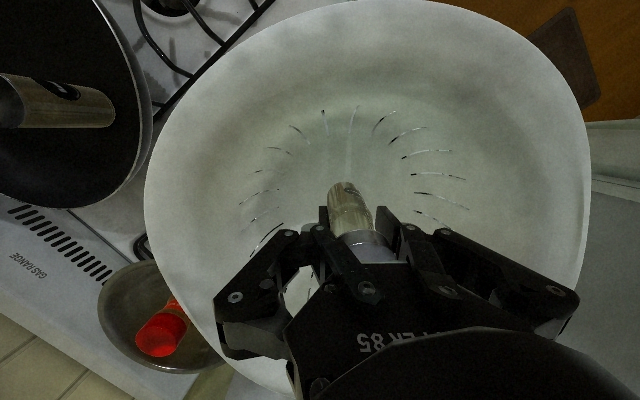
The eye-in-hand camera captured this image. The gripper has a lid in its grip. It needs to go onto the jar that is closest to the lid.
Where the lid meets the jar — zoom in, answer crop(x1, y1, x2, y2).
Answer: crop(290, 190, 420, 320)
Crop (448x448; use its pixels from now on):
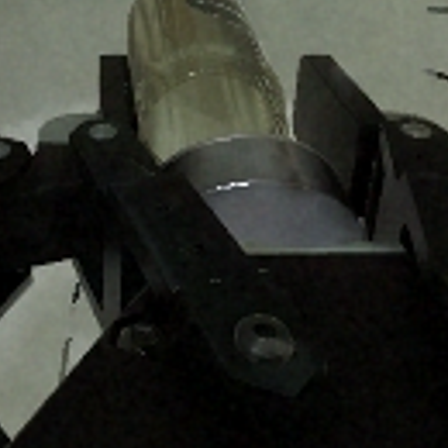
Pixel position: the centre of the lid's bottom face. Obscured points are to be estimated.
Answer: (236, 216)
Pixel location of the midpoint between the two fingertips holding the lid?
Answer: (209, 89)
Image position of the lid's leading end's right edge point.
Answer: (344, 192)
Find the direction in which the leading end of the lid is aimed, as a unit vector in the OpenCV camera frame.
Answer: [-0.04, -0.52, 0.86]
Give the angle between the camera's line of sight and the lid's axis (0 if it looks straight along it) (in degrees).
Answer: 47 degrees
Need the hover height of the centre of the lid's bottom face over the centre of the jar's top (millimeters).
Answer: 33 mm
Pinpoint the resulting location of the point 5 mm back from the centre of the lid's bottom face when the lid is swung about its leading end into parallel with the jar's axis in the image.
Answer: (239, 230)
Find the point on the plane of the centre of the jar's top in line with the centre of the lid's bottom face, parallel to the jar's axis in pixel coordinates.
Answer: (216, 138)
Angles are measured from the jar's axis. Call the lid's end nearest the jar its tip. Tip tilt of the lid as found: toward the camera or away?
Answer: As found, the tip is tilted 12° toward the camera.
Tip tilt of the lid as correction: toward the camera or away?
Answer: As correction, the tip should be tilted 12° away from the camera.
